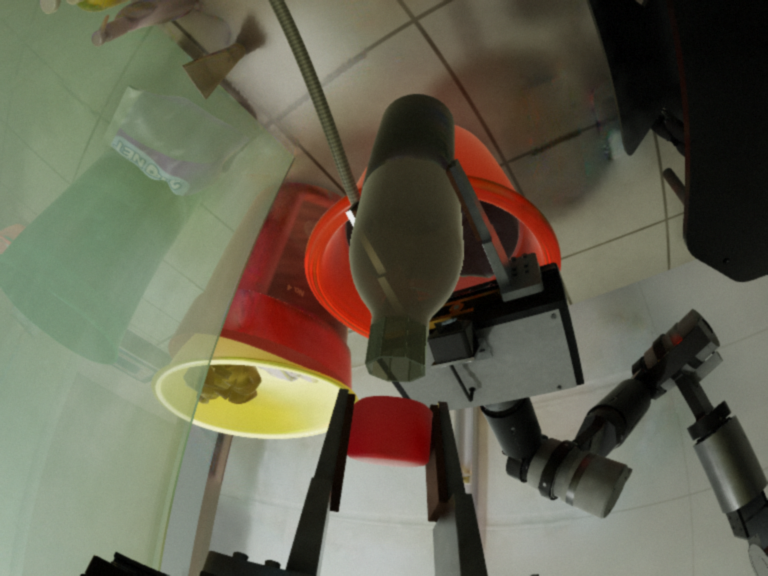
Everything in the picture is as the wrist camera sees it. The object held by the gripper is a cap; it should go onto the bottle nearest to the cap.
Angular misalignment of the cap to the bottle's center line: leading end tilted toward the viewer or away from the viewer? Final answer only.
toward

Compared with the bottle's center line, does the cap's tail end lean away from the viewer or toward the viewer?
away

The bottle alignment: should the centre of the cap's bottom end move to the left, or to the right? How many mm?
left, 0.3 mm

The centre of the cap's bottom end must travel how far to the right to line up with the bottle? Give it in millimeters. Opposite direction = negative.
-0.3

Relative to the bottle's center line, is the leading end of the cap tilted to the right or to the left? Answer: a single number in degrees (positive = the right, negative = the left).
1
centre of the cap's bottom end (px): (393, 406)
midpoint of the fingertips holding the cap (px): (390, 411)
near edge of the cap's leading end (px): (394, 395)
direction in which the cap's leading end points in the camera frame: [0.11, -0.83, 0.55]
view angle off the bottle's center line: 64°
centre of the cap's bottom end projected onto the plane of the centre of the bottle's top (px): (396, 371)
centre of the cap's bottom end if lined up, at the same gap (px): (392, 405)
